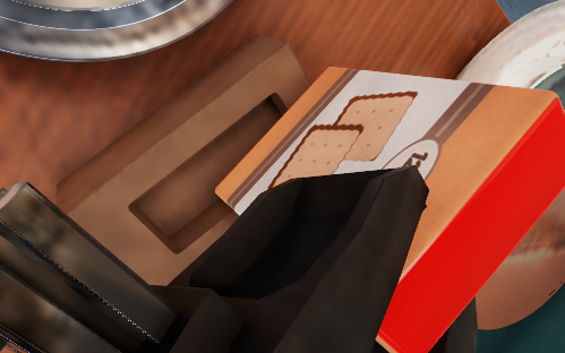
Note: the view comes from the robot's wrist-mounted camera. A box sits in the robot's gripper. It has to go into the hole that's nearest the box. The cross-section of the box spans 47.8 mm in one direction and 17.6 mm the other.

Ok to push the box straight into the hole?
Not yet. Tilt the box's rear end 2.7° to the left and 5.6° toward the bottom of the picture, pivoting on its leading end. Twist it 7.2° clockwise, as seen from its rear end. Shift the box 18.5 mm to the left and 7.1 mm toward the bottom of the picture. Then slide it straight in.

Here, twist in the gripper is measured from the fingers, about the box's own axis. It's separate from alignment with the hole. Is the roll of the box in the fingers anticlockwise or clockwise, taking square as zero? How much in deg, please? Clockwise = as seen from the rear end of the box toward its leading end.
anticlockwise, 6.1°

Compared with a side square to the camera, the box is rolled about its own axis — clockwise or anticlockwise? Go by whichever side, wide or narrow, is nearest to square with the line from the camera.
clockwise
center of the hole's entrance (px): (224, 175)
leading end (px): (290, 147)
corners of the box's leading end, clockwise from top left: (327, 64), (360, 108), (253, 226), (211, 189)
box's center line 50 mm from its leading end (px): (397, 195)
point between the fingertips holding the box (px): (387, 239)
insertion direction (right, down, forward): [-0.42, -0.40, 0.81]
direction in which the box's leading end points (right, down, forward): [-0.46, -0.30, 0.83]
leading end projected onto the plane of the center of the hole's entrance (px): (284, 142)
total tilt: 6.2°
